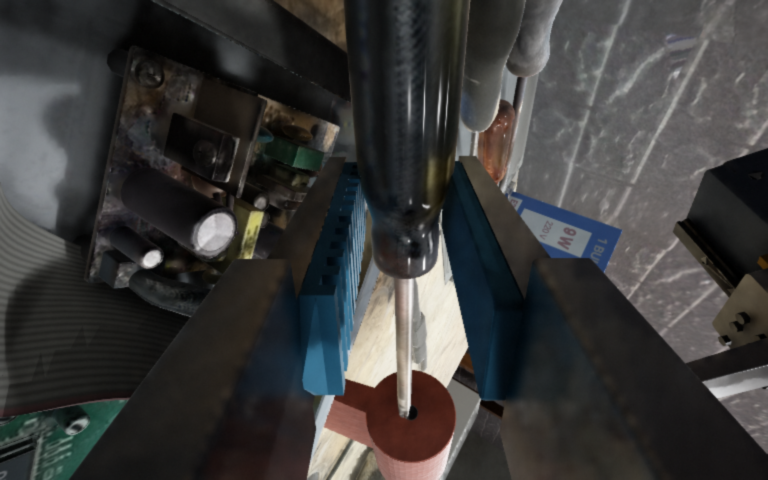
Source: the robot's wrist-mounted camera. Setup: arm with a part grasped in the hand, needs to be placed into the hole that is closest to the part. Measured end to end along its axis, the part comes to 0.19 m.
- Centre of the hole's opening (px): (410, 412)
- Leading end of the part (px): (404, 416)
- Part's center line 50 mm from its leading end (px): (404, 356)
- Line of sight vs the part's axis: 21°
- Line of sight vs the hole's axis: 19°
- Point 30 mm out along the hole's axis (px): (410, 386)
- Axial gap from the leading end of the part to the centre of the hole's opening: 10.1 mm
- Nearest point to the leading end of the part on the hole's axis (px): (410, 404)
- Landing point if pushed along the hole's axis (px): (404, 424)
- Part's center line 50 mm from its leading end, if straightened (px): (401, 364)

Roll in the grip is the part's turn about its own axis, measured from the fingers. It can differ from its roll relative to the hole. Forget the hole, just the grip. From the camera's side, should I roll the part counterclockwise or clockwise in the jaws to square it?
counterclockwise

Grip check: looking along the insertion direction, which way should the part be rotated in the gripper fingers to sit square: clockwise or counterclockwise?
Counterclockwise

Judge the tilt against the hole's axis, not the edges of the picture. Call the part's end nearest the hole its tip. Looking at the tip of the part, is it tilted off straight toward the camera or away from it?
Toward

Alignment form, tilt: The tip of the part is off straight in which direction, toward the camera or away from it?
The tip is off straight by 3° toward the camera.

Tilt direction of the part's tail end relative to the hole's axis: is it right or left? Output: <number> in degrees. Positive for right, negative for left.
1

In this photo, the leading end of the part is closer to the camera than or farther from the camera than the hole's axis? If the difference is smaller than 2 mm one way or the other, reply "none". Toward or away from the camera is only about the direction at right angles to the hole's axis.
Closer

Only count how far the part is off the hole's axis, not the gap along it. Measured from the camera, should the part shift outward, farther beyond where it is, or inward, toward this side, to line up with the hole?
Outward
